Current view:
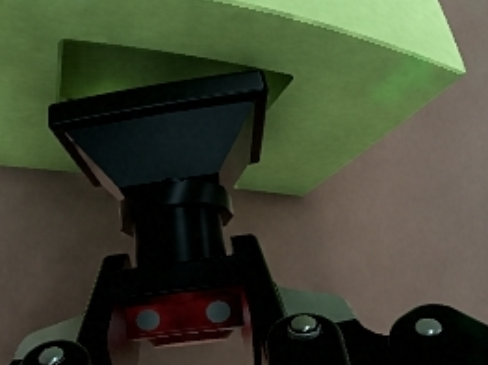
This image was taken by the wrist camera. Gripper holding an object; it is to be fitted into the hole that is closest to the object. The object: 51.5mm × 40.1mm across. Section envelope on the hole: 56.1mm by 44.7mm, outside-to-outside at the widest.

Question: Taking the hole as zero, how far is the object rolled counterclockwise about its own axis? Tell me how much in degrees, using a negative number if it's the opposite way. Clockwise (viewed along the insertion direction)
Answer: 20.7
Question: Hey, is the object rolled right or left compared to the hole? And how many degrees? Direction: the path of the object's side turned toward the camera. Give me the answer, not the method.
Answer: left, 20.7 deg
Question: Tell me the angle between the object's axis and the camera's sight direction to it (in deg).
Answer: 60.0 deg
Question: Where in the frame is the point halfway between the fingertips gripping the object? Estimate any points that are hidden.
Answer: [184, 280]
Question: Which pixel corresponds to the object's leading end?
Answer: [164, 123]
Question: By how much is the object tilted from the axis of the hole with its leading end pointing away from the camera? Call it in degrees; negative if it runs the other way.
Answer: 0.1
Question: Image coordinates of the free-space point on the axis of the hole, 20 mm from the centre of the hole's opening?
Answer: [161, 173]
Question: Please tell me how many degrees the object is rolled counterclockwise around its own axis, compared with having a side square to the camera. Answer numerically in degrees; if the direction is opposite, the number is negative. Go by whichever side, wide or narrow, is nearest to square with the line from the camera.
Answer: 4.1
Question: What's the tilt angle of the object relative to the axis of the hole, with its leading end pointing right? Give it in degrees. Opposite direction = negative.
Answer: -6.8
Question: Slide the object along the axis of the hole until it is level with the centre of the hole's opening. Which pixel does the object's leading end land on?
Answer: [164, 111]
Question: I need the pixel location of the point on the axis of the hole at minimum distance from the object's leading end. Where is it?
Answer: [161, 118]
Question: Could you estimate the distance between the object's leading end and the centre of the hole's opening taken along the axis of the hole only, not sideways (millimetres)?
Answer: 4.1 mm
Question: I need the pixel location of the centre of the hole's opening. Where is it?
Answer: [162, 105]
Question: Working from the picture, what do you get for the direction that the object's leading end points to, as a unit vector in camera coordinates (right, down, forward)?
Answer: [-0.10, -0.94, 0.32]
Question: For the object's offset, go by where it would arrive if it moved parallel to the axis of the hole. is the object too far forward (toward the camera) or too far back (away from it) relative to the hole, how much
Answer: too far back, 2.9 mm
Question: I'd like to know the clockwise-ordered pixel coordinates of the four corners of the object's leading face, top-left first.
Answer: [46, 102], [263, 65], [256, 143], [91, 168]
